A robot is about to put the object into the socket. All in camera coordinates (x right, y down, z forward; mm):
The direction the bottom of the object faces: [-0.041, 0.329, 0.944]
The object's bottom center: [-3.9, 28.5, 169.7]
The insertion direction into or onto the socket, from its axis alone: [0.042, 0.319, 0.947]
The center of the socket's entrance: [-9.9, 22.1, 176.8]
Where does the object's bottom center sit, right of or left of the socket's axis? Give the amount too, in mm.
6.2 mm right
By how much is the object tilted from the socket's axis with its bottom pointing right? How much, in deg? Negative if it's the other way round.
-5
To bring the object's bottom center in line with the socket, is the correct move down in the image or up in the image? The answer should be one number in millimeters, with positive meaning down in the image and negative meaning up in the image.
-8.3
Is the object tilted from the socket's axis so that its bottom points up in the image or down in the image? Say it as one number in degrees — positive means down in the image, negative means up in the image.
1
